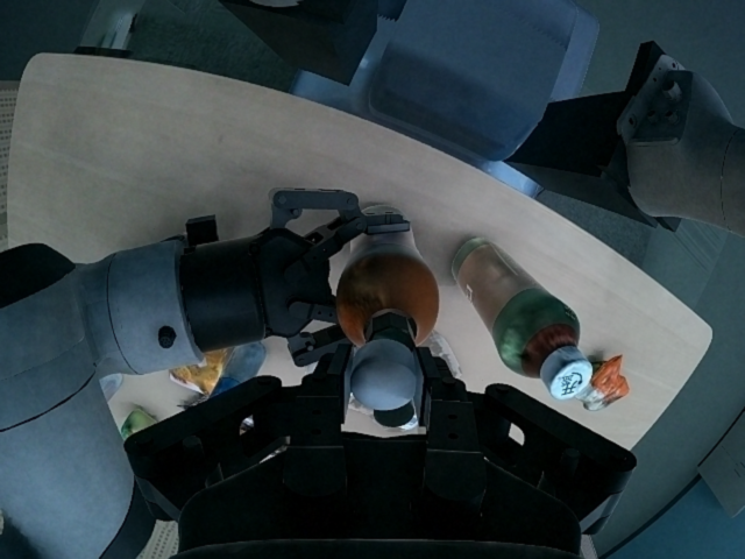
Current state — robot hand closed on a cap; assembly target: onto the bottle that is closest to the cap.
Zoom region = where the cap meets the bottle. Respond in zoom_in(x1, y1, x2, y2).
zoom_in(320, 270, 440, 390)
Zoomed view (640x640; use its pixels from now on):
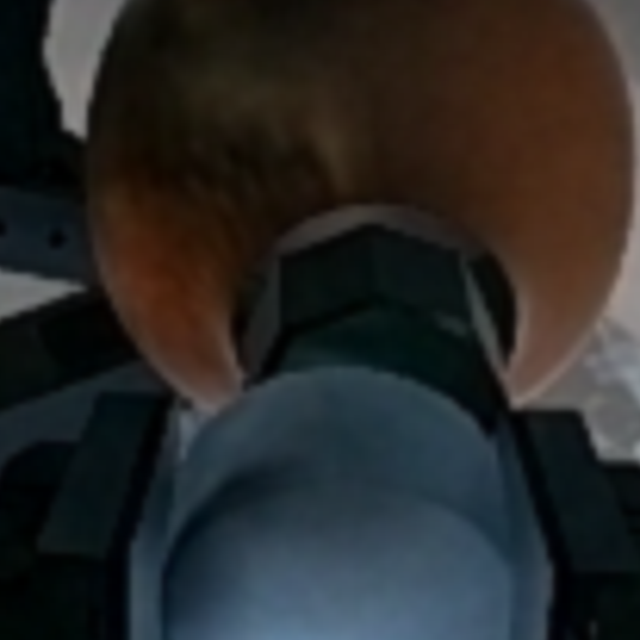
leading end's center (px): (340, 501)
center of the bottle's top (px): (376, 408)
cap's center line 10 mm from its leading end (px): (339, 571)
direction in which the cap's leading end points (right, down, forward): [0.04, -0.38, 0.92]
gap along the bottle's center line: 7 mm
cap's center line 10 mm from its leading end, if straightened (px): (344, 571)
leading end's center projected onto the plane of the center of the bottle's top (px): (337, 453)
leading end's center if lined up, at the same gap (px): (381, 454)
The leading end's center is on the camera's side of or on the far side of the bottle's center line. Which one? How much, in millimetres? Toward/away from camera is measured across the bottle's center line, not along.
5 mm to the far side
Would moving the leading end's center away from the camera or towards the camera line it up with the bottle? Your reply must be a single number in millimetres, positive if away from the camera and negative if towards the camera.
-5
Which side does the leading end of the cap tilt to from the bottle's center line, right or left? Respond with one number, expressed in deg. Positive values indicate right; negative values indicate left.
2
